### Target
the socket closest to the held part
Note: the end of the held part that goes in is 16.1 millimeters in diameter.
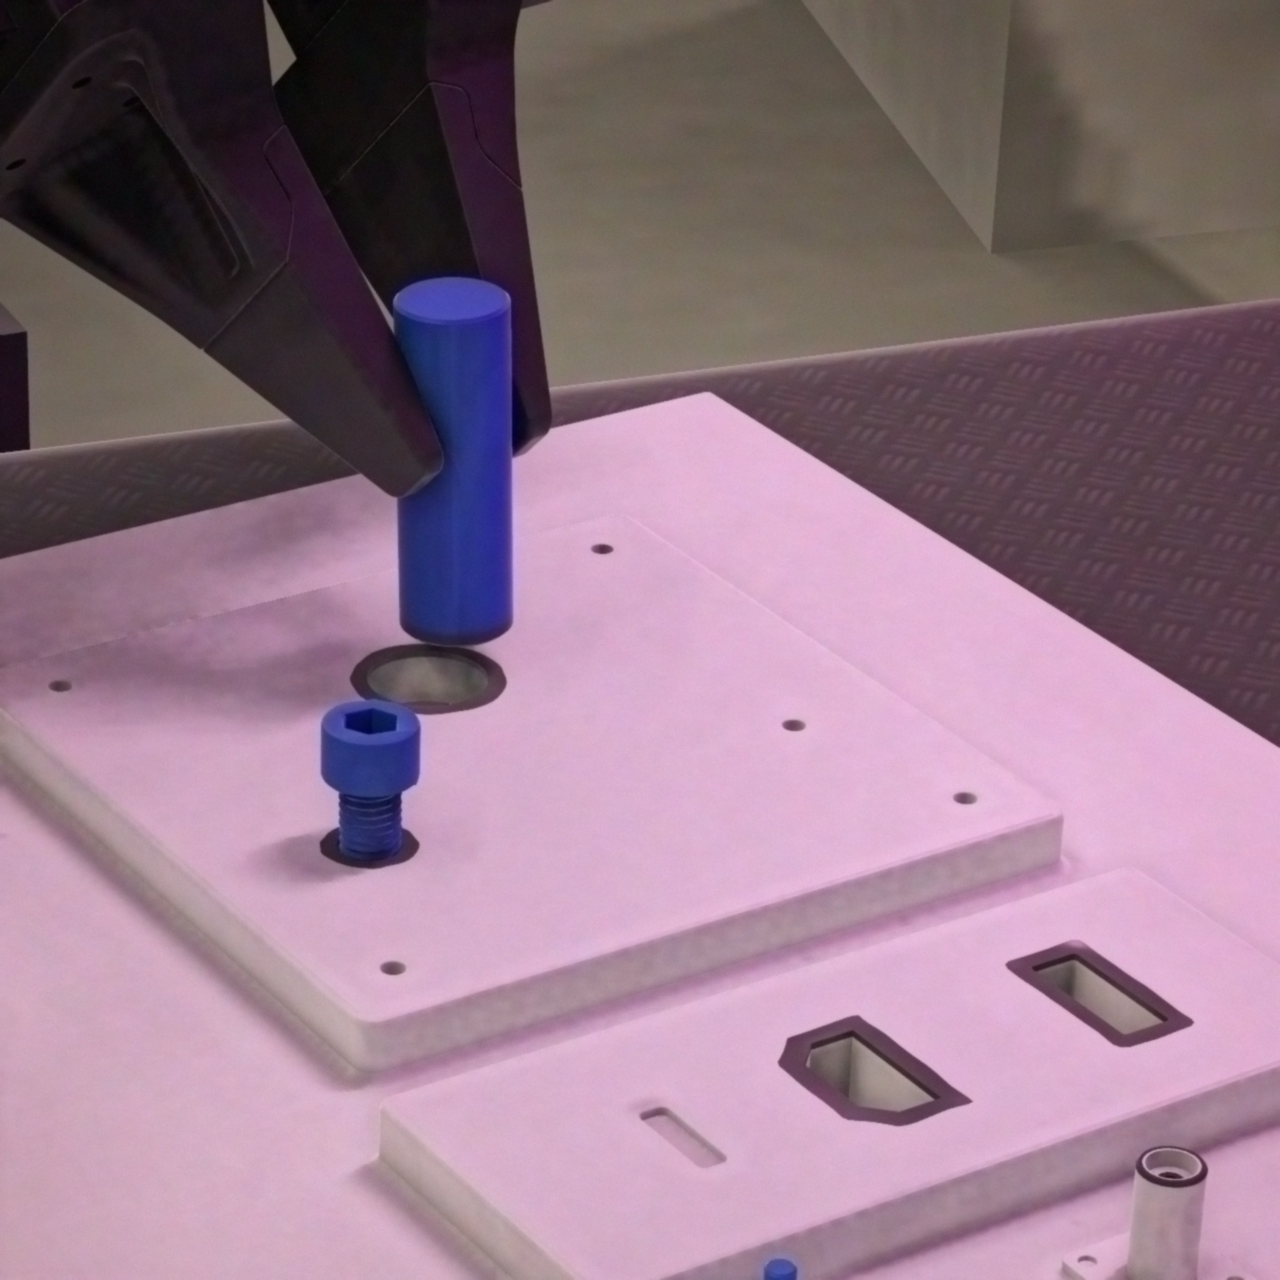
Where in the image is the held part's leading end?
(456, 623)
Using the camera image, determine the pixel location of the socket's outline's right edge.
(488, 679)
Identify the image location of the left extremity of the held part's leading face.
(399, 623)
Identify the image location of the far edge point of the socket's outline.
(428, 650)
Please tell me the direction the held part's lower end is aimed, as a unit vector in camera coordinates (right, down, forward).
[-0.01, 0.89, 0.45]
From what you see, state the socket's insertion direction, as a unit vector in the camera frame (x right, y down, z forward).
[-0.03, 0.89, 0.45]
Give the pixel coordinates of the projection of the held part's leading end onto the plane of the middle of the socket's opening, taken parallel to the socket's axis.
(455, 662)
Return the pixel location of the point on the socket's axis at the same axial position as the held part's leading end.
(428, 639)
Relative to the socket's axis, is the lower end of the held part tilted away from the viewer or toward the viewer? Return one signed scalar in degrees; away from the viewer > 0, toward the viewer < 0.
0
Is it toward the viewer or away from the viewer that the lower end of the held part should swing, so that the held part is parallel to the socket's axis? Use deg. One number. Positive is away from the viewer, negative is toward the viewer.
0
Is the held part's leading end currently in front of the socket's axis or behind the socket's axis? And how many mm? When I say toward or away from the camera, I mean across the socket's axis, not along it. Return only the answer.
behind, 5 mm
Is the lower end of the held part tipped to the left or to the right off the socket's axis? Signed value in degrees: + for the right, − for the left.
+2
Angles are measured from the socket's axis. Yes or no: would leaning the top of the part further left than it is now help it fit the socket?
no
